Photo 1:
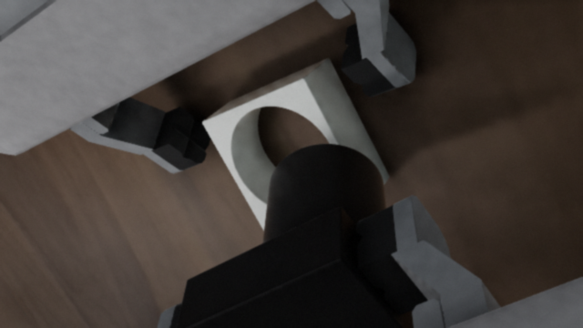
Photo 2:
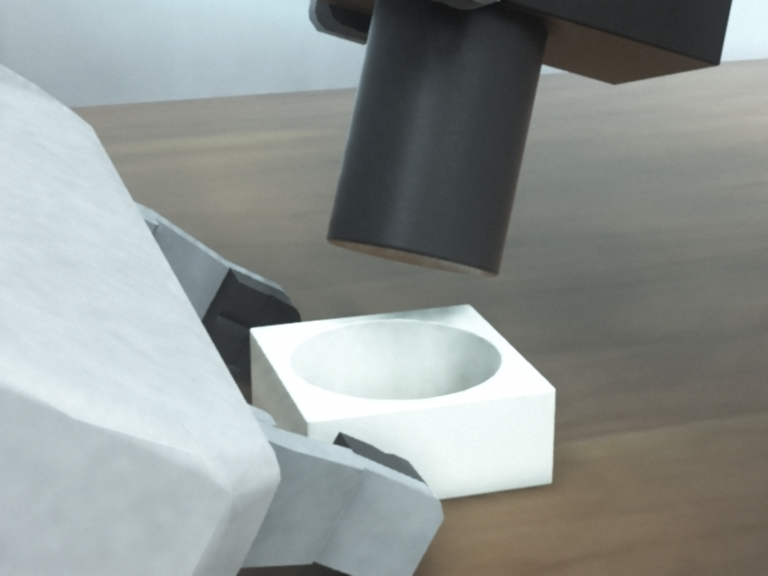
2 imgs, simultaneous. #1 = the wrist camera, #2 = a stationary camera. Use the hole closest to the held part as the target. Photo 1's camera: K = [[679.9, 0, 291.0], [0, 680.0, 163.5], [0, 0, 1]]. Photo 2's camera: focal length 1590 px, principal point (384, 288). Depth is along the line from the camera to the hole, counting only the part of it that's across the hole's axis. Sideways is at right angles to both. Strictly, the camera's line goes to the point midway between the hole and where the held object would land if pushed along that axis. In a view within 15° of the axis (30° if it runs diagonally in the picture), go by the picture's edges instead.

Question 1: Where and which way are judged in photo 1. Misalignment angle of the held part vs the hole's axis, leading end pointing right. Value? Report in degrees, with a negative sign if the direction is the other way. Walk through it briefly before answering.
Leading end at (326, 189)
50 mm back along its center line: (325, 312)
If it were straight, that would be at (246, 283)
The difference has a component of 77.1 px right
At about 3.91 px/mm, that's 77.1 / 3.91 = 19.7 mm
Its tail end leans asin(19.7 / 50) = 23° that way, so its leading end points left
Answer: -23
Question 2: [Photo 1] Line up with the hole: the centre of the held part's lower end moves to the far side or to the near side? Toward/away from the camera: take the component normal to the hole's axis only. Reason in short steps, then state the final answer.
Photo 1: leading end at (326, 189), hole at (282, 161)
Photo 2: leading end at (411, 259), hole at (395, 357)
Let g be the gap along the axis, d the offset away from photo 1's camera, and s the offset to the right in photo 1
s ≈ 16.7 mm
In photo 1 it looks -3.7 mm out along the axis: 0.64 g + 0.76 d - 0.04 s = -3.7
In photo 2 it looks 19.9 mm out along the axis: 0.93 g - 0.29 d + 0.24 s = 19.9
Solving: g = 12.5 mm, d = -14.6 mm
Answer: far side
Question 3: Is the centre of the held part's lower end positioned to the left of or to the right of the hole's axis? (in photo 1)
right
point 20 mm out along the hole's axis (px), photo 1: (253, 190)
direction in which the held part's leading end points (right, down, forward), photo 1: [0.04, -0.59, 0.80]
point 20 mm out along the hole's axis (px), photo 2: (395, 259)
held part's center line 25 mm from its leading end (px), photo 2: (436, 139)
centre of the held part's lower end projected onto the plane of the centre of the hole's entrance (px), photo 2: (411, 317)
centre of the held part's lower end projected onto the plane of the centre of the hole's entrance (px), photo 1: (342, 171)
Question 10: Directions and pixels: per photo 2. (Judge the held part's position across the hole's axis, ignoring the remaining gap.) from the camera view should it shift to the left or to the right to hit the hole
to the left
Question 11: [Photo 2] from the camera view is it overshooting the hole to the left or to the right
to the right
